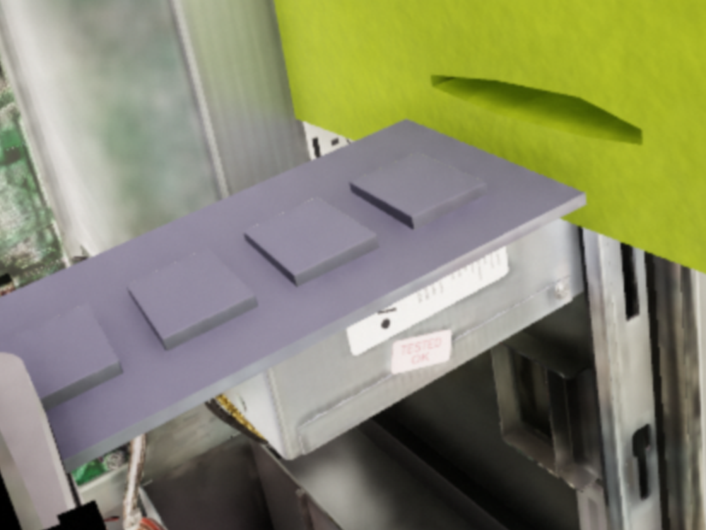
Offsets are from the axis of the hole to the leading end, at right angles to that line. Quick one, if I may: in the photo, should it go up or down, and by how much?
Up, 3.7 mm
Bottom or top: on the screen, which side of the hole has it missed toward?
bottom
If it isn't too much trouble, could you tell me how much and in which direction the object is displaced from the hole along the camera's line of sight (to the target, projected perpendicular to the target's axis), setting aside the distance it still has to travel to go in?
2.8 mm away from the camera
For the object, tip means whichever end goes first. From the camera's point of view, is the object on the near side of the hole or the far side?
The far side.
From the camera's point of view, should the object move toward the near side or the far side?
Toward the near side.
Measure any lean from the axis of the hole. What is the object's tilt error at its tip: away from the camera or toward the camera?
The tip is off by 6° toward the camera.
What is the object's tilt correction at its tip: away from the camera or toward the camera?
The tip needs 6° away from the camera.
